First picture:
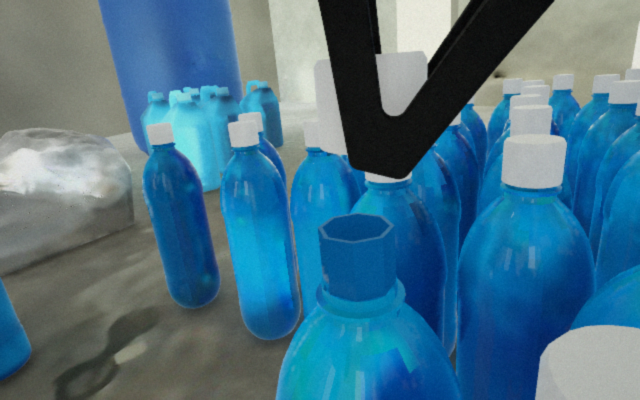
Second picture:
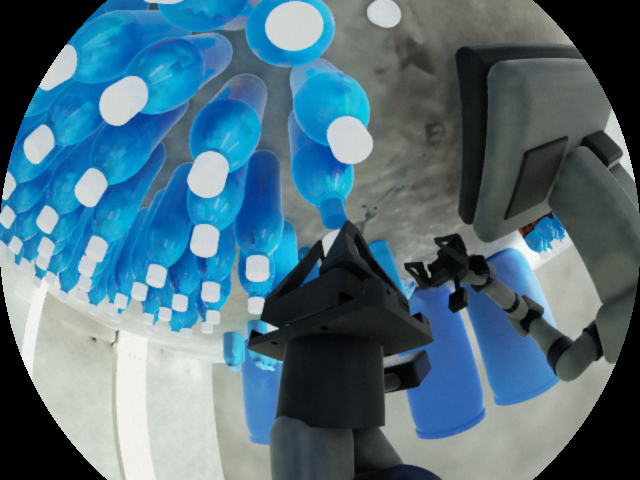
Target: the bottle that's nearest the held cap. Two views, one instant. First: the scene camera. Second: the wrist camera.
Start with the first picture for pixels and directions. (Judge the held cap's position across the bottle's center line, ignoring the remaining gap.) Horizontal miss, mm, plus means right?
7 mm

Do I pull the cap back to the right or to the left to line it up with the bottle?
left

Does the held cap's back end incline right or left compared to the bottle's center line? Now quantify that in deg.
right, 1°

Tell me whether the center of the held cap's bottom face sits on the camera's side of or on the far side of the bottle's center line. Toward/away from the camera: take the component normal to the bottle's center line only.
camera's side

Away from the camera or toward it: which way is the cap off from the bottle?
toward
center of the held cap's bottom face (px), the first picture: [372, 143]
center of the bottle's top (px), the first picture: [355, 226]
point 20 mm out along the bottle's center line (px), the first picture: [351, 168]
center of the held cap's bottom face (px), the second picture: [339, 240]
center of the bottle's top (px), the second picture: [335, 221]
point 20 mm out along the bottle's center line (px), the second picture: [339, 237]
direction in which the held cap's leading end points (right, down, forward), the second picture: [-0.14, -0.79, 0.59]
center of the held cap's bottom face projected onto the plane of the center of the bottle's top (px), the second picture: [333, 216]
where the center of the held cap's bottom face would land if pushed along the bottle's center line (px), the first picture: [376, 231]

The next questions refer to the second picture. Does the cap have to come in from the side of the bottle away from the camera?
No
